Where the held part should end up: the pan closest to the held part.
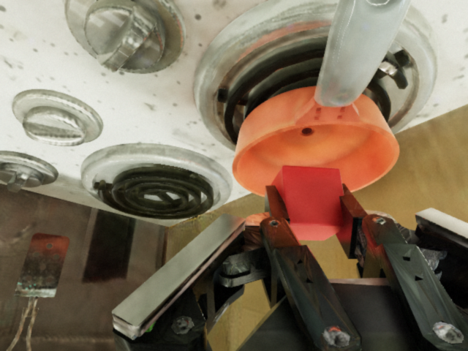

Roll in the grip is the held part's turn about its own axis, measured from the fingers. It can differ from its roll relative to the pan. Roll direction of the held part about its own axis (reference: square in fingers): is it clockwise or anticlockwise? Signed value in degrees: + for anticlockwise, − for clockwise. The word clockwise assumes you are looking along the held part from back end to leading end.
-10
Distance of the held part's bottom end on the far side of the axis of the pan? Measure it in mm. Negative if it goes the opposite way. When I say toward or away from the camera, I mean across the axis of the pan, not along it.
-7
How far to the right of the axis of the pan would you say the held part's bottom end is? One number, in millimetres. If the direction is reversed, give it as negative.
-6
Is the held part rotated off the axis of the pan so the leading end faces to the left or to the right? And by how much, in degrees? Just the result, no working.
0 deg
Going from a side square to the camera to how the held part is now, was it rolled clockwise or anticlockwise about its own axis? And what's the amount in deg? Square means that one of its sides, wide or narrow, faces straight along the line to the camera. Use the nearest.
22 deg clockwise
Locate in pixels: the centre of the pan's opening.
(312, 168)
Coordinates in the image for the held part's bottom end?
(301, 178)
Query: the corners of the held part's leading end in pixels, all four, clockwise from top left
(282, 164), (340, 167), (317, 189), (267, 187)
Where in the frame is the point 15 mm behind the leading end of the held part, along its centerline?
(304, 204)
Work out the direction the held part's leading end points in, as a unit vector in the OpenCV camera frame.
[-0.01, -0.91, 0.42]
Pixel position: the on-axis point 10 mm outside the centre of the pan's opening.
(314, 184)
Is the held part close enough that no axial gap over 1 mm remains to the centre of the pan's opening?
No
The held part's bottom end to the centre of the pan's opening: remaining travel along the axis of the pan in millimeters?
9 mm
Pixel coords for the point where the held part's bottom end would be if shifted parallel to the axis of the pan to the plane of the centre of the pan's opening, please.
(300, 163)
